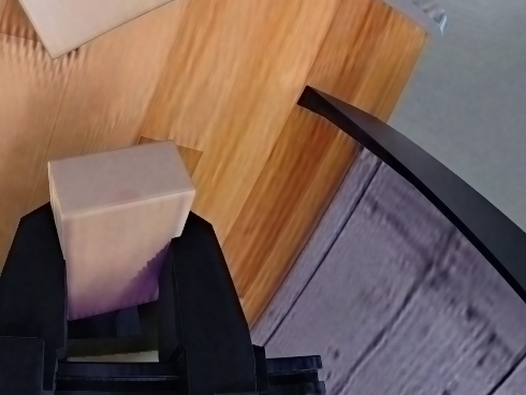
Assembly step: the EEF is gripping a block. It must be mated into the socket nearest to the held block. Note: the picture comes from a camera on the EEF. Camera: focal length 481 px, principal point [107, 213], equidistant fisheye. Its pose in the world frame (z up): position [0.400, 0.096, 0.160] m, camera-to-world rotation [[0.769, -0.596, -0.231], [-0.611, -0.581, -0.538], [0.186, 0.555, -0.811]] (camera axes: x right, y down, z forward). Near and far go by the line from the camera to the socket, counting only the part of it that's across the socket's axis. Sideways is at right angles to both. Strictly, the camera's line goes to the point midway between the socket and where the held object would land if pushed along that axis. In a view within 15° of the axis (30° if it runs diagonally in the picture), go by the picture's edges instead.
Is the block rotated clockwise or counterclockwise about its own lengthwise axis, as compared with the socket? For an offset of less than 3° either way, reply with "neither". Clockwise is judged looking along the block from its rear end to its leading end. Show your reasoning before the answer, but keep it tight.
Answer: Across its leading end, its midline runs from [62, 300] to [150, 279]
Matched to the socket, that would run from [61, 294] to [151, 285]
So it's rolled about 8° counterclockwise
Answer: counterclockwise

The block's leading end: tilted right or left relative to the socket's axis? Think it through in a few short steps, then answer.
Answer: Leading end at [107, 290]
50 mm back along its center line: [117, 201]
If it were straight, that would be at [145, 211]
The difference has a component of 29.8 px left
At about 4.41 px/mm, that's 29.8 / 4.41 = 6.8 mm
Its rear end leans asin(6.8 / 50) = 8° that way, so its leading end points right
Answer: right

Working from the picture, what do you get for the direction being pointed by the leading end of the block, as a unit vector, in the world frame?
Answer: [-0.55, -0.74, -0.39]

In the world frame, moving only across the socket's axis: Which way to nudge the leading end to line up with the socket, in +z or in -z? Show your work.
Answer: Move right ≈ -1.0 mm, along [0.45, -0.77, 0.46]
Move away from the camera ≈ -6.5 mm, along [0.64, -0.09, -0.77]
z: -1.0 × 0.46 + -6.5 × -0.77 = 4.5 mm
Answer: +z

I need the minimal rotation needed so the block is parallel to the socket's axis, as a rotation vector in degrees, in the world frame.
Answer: [5, 0, -6]

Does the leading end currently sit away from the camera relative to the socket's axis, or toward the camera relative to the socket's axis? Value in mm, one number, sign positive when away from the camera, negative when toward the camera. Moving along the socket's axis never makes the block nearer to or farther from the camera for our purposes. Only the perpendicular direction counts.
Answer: 6.5

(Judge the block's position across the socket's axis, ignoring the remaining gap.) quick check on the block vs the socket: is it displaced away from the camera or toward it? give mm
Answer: away from the camera, 6.5 mm

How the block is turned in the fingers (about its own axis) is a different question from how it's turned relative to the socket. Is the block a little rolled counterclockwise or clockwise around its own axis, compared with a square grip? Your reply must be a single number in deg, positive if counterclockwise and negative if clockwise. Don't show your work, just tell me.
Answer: 15
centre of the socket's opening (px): [92, 312]
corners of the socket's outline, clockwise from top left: [43, 290], [134, 286], [141, 334], [47, 340]
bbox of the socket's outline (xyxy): [43, 286, 141, 340]
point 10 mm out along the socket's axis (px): [97, 302]
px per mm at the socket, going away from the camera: 2.9
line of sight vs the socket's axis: 20°
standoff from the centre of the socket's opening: 7.1 mm
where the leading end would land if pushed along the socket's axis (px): [103, 297]
